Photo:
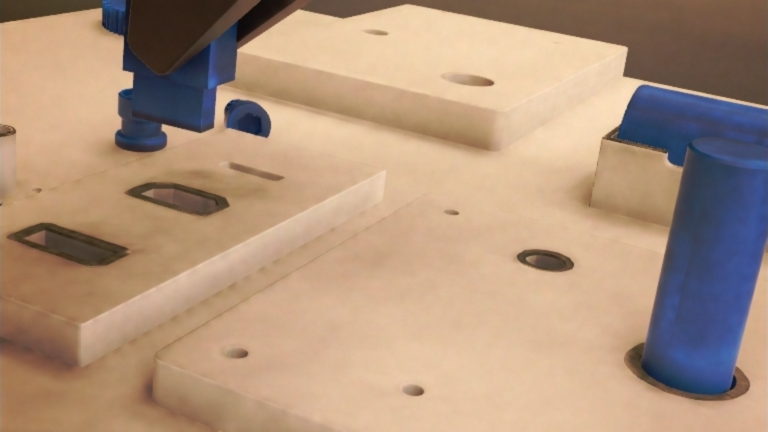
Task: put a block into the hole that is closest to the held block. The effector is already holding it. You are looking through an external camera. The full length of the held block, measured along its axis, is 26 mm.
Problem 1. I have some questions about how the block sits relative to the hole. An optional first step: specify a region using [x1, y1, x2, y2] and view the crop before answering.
[70, 50, 280, 260]
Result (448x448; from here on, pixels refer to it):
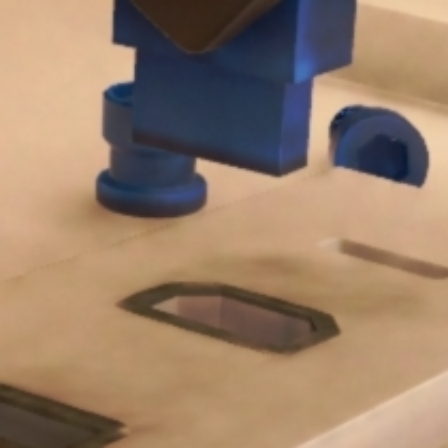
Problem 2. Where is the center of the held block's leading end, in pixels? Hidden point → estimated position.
(227, 150)
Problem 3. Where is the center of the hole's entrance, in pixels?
(237, 313)
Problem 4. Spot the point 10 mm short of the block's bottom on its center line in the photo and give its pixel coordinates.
(232, 56)
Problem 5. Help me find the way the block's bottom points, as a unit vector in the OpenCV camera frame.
[-0.12, 0.93, 0.34]
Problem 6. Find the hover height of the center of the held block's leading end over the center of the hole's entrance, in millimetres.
18.6 mm
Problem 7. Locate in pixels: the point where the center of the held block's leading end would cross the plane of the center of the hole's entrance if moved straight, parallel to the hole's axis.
(219, 319)
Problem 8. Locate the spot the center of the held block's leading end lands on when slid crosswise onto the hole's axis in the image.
(245, 146)
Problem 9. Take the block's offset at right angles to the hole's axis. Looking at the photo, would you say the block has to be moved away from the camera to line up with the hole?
Yes
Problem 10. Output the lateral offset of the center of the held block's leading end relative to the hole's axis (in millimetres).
2.8 mm
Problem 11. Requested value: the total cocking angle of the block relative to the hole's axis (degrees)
1°
